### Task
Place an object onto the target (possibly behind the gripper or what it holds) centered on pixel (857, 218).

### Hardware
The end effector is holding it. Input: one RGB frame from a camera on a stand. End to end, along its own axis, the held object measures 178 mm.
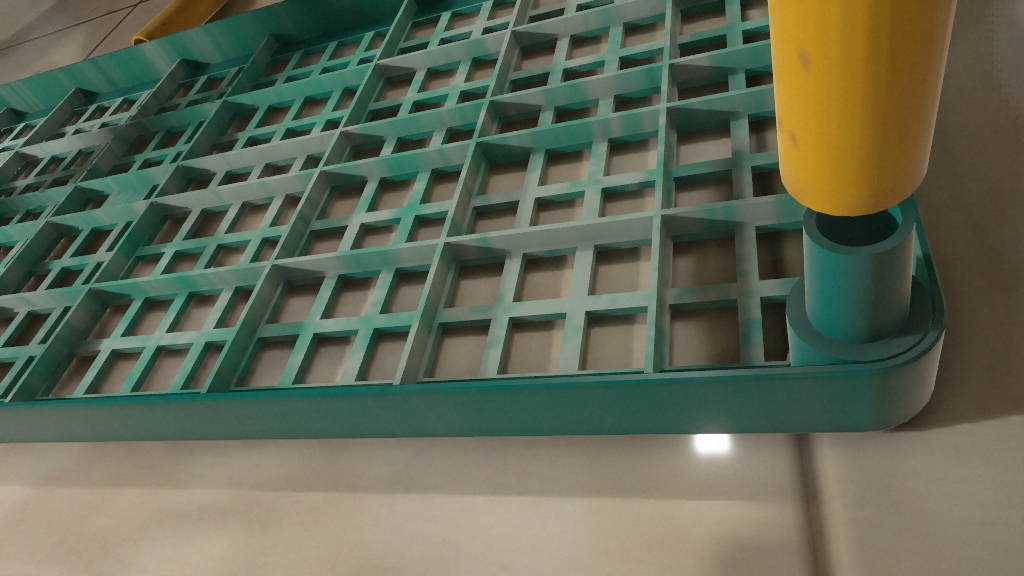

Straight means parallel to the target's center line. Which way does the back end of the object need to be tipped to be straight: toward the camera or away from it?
The back end needs to be tipped away from the camera.

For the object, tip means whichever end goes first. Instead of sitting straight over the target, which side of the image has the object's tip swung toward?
Left

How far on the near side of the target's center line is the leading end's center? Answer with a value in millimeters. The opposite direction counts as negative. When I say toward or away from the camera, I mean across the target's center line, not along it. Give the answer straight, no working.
-2.1

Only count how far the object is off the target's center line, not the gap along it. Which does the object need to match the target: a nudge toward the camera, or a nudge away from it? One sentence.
It needs a nudge toward the camera.

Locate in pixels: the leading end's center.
(850, 163)

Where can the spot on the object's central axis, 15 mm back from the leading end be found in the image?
(854, 86)

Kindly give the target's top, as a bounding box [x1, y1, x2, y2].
[803, 183, 915, 254]

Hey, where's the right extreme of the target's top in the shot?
(916, 216)

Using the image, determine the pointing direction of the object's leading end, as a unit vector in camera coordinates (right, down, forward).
[0.34, 0.53, 0.77]

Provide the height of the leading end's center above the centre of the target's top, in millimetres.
9.4 mm

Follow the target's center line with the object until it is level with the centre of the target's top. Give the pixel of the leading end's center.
(850, 208)
